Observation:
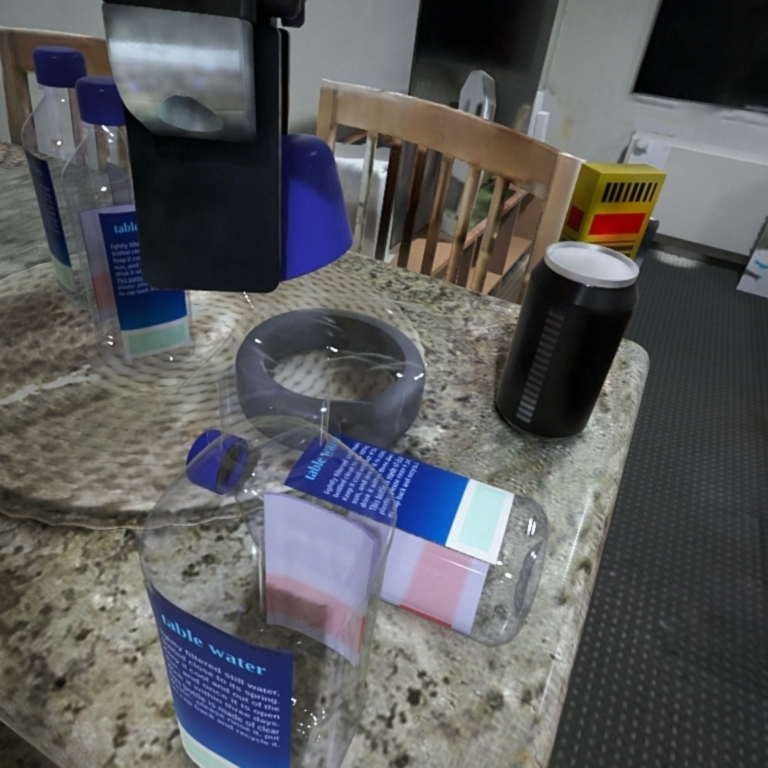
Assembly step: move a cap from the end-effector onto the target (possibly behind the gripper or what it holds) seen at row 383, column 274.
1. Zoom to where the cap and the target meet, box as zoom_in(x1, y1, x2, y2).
zoom_in(80, 100, 470, 490)
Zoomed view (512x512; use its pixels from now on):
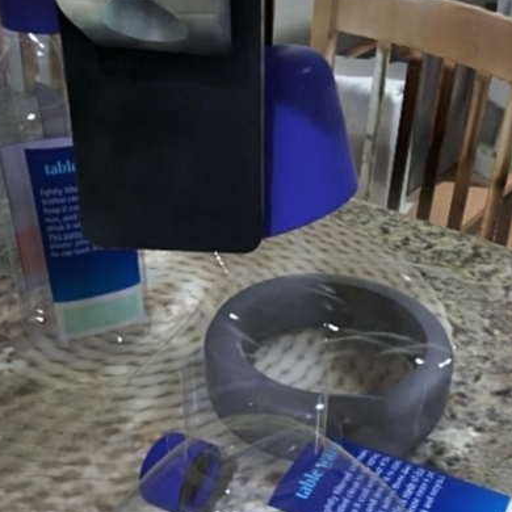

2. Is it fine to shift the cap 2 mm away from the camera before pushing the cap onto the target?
No. Tilt the cap's top 15 deg right and 8 deg toward the camera, pivoting on its lower end. Then make that move, and slide it straight on.
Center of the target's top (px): x=255, y=372
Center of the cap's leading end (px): x=256, y=206
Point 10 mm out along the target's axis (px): x=255, y=323
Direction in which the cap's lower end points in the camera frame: [0.18, 0.84, 0.51]
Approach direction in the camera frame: [-0.11, 0.80, 0.58]
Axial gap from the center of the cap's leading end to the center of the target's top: 32 mm
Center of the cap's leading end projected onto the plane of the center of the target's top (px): x=256, y=377
